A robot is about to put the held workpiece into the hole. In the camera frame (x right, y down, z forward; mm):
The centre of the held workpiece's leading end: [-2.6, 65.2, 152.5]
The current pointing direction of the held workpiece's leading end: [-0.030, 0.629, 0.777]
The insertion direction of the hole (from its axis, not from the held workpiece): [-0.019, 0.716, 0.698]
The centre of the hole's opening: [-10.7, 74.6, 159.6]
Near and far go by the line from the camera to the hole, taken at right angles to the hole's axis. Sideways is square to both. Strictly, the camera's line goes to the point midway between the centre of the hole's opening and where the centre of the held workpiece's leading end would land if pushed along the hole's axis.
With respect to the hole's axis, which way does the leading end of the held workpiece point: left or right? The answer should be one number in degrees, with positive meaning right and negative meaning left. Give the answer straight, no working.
0
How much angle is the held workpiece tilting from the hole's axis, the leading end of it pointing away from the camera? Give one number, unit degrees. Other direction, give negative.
7
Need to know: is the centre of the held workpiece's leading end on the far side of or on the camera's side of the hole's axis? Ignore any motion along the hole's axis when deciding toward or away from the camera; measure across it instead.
Far side
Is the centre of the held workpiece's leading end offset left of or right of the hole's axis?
Right
